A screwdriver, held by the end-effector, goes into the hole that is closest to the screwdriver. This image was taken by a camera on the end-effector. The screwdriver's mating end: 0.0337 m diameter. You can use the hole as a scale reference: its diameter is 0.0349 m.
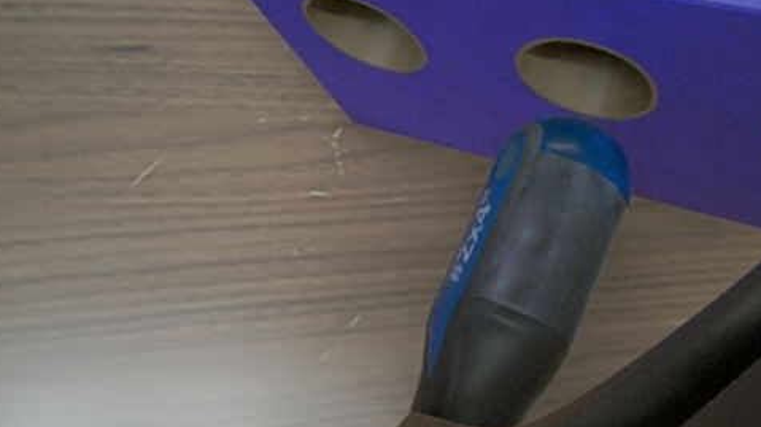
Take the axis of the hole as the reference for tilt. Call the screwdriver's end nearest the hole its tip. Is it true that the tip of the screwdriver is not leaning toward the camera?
Yes
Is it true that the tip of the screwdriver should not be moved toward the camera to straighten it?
No
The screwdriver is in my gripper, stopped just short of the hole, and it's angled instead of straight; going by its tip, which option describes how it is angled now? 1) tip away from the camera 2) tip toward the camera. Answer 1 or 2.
1
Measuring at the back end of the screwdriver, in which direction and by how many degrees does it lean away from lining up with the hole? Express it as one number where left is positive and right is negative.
+2°
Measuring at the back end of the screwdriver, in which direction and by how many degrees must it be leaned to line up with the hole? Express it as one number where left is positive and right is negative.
-2°
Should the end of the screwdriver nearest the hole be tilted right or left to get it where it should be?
left
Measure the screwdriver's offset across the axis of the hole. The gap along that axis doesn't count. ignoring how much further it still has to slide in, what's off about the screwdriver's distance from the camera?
it's too close
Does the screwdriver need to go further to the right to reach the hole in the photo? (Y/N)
N
